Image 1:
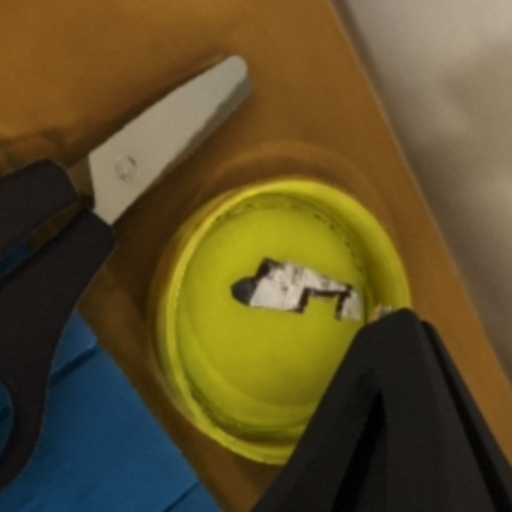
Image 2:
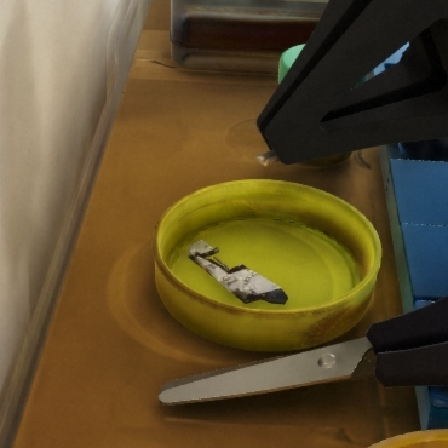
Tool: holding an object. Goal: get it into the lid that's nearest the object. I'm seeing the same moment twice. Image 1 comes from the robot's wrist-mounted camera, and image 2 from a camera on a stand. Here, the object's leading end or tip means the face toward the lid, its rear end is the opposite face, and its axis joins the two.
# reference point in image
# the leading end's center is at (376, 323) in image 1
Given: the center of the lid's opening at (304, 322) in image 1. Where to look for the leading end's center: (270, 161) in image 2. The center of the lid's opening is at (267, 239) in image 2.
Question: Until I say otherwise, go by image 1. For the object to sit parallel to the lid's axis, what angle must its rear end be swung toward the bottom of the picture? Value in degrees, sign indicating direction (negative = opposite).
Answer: -0.8
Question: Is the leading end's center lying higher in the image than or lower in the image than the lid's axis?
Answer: higher
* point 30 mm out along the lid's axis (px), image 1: (377, 330)
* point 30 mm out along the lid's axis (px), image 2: (272, 159)
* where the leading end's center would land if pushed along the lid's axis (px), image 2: (265, 241)
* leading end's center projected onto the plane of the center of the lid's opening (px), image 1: (303, 316)
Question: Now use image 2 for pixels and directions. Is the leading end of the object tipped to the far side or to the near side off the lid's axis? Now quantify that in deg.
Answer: near side, 0.8°
